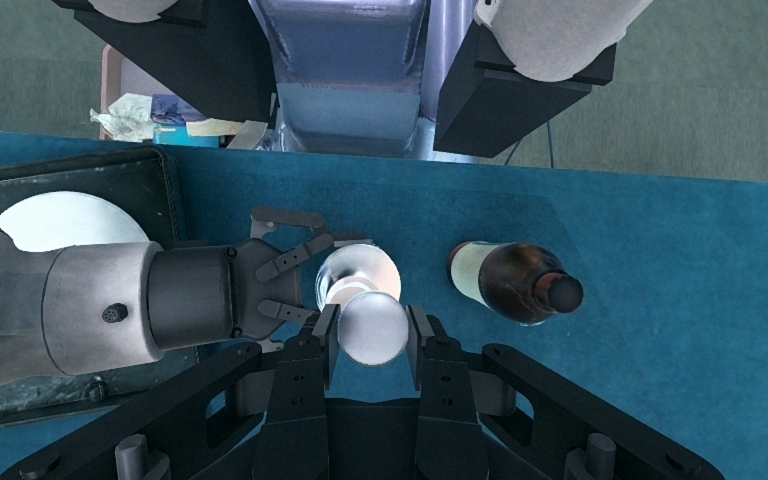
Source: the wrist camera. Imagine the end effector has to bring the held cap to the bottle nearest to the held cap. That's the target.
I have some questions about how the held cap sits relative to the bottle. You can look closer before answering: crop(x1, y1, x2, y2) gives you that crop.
crop(280, 260, 440, 420)
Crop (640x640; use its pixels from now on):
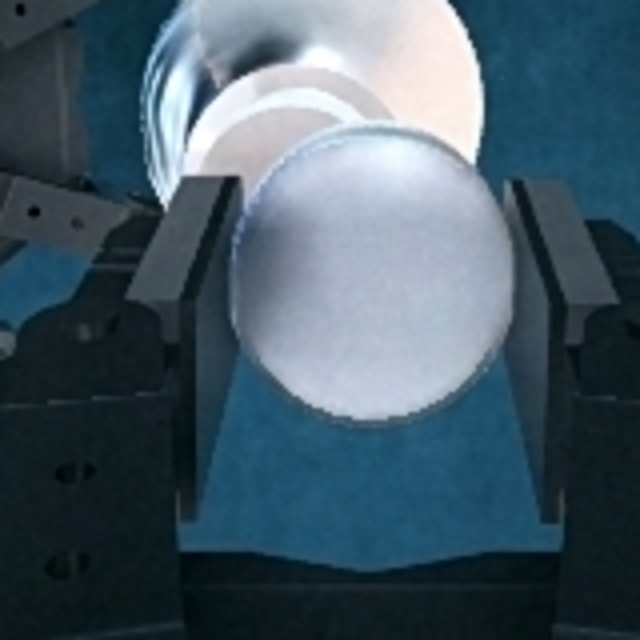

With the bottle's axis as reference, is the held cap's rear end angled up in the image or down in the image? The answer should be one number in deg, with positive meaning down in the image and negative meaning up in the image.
1

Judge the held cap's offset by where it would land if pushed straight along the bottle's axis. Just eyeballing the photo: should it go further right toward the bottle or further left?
It should go further left.

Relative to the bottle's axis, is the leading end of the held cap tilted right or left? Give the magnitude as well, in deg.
1° right

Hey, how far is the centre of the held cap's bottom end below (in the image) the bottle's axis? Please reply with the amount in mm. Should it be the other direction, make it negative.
5

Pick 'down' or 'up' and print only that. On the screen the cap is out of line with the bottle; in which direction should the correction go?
up

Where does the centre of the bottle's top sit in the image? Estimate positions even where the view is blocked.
(290, 204)

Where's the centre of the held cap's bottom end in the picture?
(372, 246)

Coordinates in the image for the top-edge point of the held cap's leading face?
(372, 117)

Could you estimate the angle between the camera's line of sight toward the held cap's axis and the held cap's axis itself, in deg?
15

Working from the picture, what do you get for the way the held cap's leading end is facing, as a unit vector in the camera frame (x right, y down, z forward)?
[-0.03, -0.01, 1.00]

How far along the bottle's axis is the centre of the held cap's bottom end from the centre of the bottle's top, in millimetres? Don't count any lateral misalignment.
Unclear when looking along the axis: about 0 to 11 mm. A look from the side would help.

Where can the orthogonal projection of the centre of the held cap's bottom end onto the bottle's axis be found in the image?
(289, 210)

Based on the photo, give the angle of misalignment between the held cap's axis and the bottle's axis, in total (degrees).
1
